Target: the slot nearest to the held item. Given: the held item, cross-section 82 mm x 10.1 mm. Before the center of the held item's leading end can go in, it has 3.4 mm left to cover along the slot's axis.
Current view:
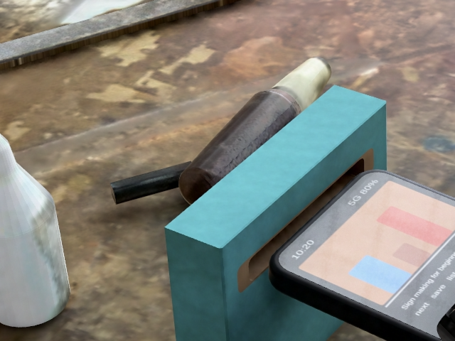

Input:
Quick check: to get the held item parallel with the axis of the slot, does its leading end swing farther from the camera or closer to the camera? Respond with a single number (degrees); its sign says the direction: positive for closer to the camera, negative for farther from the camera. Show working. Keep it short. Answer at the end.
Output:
If it were straight, the held item would be seen about 63° from end-on
It's seen about 67° from end-on
Its rear end leans 67 - 63 = 4° farther from the camera, so its leading end points closer to the camera
Answer: -4
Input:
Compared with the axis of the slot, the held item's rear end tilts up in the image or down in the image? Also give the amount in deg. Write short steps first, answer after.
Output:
Leading end at (315, 220)
50 mm back along its center line: (425, 267)
If it were straight, that would be at (425, 260)
The difference has a component of 6.8 px down in the image
At about 2.62 px/mm, that's 6.8 / 2.62 = 2.6 mm
Its rear end leans asin(2.6 / 50) = 3° that way, so its leading end points up in the image
Answer: 3° down
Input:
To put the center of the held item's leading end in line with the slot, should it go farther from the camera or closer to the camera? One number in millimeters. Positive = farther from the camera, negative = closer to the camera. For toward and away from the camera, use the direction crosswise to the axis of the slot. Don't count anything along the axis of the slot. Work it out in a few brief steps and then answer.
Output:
Leading end at (315, 220), slot at (308, 217)
Gap along the axis ≈ 3.4 mm
Pushed straight in, it lands at (307, 217)
Its miss has a component of 0.5 px closer to the camera
Scale that way ≈ 1.17 px/mm
Offset = 0.5 / 1.17 = 0.4 mm
Answer: 0.4
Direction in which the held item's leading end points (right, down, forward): [-0.82, -0.35, 0.45]
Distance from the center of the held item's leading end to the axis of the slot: 0.6 mm
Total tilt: 5°
